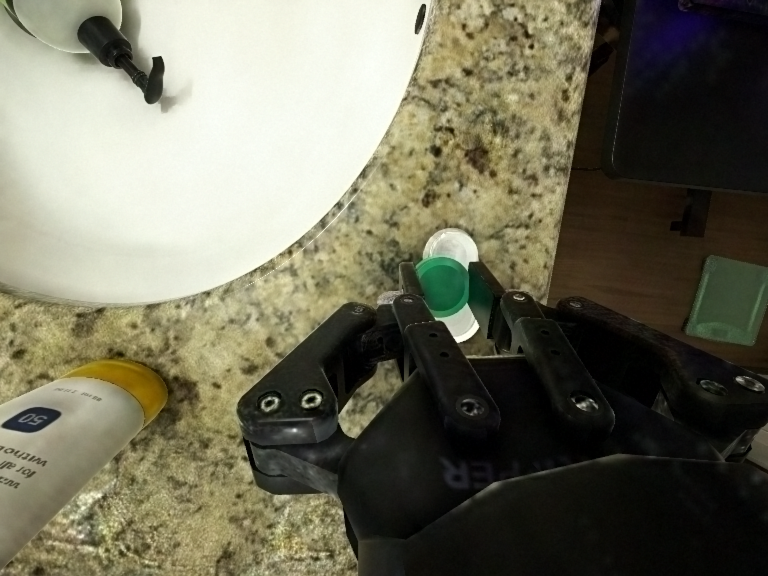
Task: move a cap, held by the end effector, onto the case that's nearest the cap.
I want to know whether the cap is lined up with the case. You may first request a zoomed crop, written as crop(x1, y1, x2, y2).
crop(350, 190, 520, 360)
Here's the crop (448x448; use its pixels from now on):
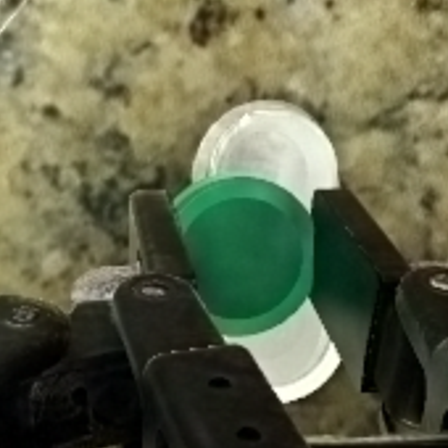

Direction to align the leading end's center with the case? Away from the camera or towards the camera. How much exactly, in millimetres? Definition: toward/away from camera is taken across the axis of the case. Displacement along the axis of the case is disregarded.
8 mm away

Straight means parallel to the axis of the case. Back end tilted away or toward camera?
toward

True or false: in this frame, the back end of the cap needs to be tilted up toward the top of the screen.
True
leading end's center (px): (231, 249)
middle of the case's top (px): (276, 176)
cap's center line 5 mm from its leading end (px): (236, 254)
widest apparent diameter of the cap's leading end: 157 px
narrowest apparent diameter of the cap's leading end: 150 px
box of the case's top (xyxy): [213, 110, 338, 240]
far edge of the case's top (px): (335, 194)
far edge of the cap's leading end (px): (304, 271)
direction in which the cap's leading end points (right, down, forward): [-0.04, -0.21, 0.98]
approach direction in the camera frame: [-0.14, -0.15, 0.98]
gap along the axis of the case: 9 mm
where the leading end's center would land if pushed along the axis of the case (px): (217, 243)
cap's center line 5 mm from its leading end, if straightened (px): (239, 253)
